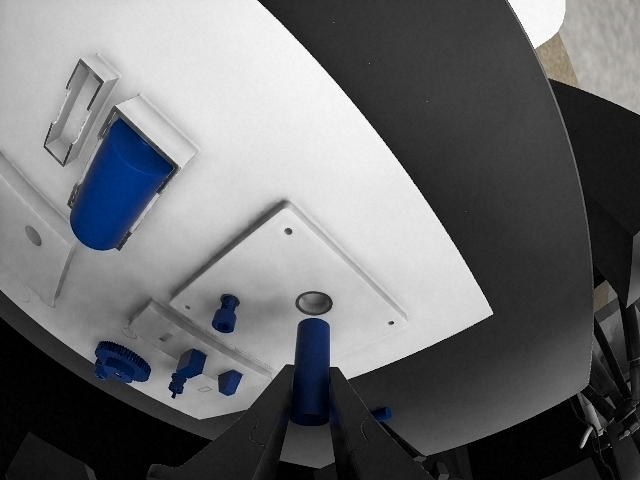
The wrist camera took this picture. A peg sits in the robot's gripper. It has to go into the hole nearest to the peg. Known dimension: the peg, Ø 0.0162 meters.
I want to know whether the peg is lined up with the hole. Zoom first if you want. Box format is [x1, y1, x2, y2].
[230, 220, 440, 430]
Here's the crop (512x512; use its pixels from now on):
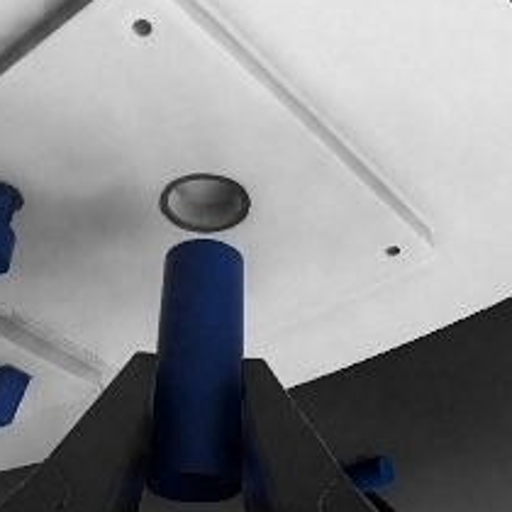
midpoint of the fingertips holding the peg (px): (205, 366)
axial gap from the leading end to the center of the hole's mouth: 22 mm
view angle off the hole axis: 49°
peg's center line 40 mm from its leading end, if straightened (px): (197, 441)
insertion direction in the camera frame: [0.02, -0.60, 0.80]
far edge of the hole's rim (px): (204, 227)
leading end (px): (204, 260)
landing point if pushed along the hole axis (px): (207, 182)

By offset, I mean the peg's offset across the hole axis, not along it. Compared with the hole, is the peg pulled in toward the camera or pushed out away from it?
Pulled in
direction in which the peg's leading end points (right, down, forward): [0.03, -0.61, 0.79]

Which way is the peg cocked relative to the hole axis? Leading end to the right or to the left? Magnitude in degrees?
0°
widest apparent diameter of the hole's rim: 74 px
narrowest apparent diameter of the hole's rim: 48 px
